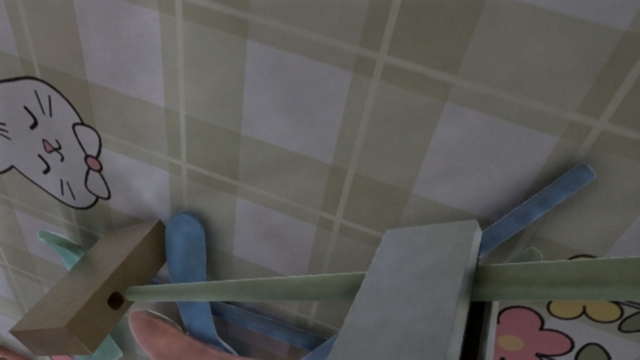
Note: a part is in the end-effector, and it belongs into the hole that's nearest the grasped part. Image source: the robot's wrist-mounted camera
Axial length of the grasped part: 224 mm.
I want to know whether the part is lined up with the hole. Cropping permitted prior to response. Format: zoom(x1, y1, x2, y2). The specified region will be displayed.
zoom(70, 240, 170, 340)
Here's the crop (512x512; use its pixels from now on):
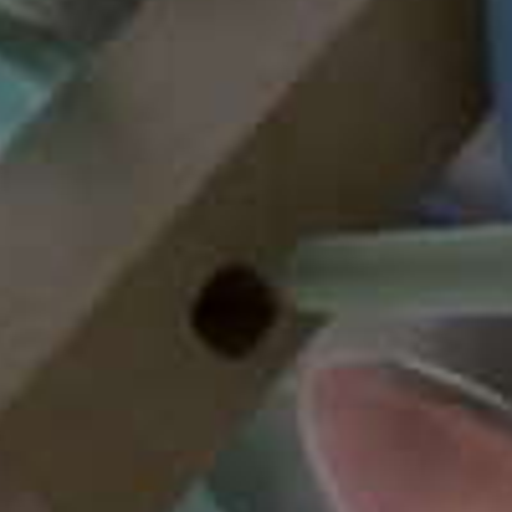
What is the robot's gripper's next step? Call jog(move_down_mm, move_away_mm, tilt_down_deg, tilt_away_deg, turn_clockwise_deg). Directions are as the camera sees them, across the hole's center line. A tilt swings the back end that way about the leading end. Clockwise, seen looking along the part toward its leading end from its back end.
jog(2.0, -2.3, -3, 3, 0)
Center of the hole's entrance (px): [234, 311]
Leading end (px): [303, 275]
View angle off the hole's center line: 34°
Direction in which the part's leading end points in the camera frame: [-0.81, 0.15, 0.56]
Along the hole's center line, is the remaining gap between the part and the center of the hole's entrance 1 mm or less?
No
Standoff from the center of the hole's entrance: 5.2 mm
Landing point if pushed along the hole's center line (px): [260, 281]
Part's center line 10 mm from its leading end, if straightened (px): [389, 265]
